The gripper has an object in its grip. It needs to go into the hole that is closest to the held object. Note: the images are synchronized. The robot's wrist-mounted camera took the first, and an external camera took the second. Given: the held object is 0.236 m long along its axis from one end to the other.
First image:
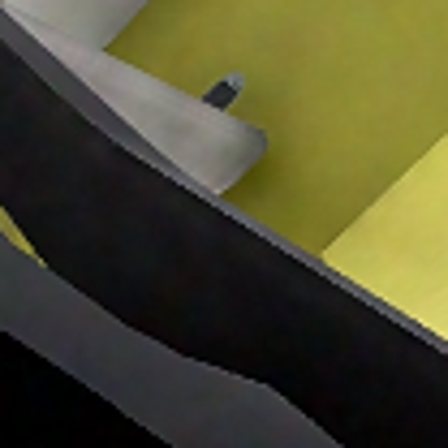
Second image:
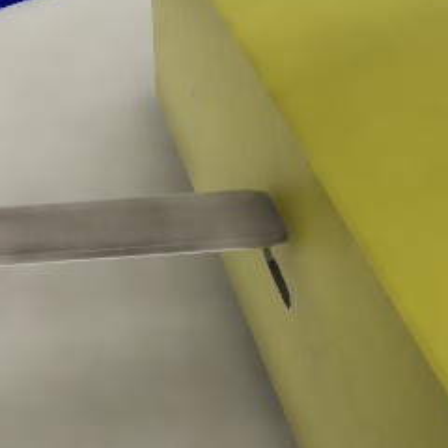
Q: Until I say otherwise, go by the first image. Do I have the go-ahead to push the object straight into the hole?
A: No. Swing the object's tail end 2 degrees up in the image and 5 degrees farther from the camera, pivoting on its leading end. Shift the object 0.40 cm up in the image and 0.95 cm farther from the camera. Then guide it straight in.
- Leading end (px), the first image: (240, 166)
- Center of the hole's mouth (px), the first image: (204, 111)
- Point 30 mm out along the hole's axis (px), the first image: (52, 26)
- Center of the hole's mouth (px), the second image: (275, 272)
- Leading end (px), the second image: (276, 216)
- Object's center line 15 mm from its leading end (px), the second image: (163, 224)
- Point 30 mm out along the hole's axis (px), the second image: (61, 301)
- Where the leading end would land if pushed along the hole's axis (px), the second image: (278, 215)
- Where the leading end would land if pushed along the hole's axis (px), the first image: (241, 167)
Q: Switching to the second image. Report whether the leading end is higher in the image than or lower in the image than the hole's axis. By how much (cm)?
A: 0.76 cm higher
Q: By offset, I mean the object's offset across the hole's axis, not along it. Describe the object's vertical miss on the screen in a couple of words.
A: Too far up
